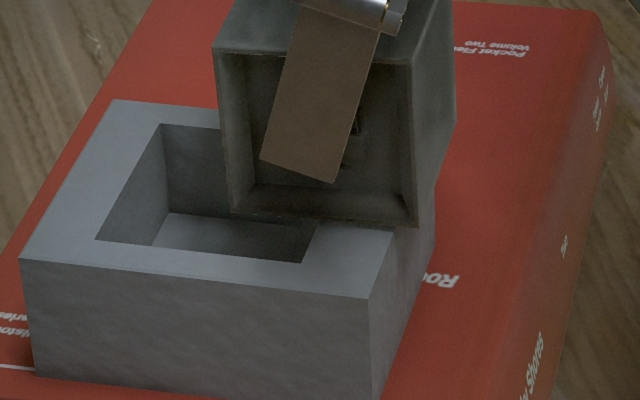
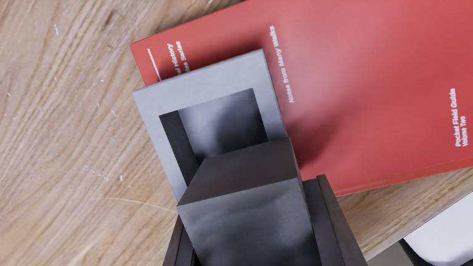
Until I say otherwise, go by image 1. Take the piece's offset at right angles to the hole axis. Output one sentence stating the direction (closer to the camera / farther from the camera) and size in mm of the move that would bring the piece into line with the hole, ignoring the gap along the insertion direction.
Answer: Move it 5.8 mm closer to the camera.
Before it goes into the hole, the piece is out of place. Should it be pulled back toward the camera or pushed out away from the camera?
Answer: Pulled back
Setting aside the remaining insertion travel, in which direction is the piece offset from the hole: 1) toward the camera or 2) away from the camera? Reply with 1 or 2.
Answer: 2
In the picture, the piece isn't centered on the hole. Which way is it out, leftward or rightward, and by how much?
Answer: Rightward, 34.1 mm
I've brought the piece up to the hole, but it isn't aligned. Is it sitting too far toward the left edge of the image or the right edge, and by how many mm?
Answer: The right edge, 34.1 mm
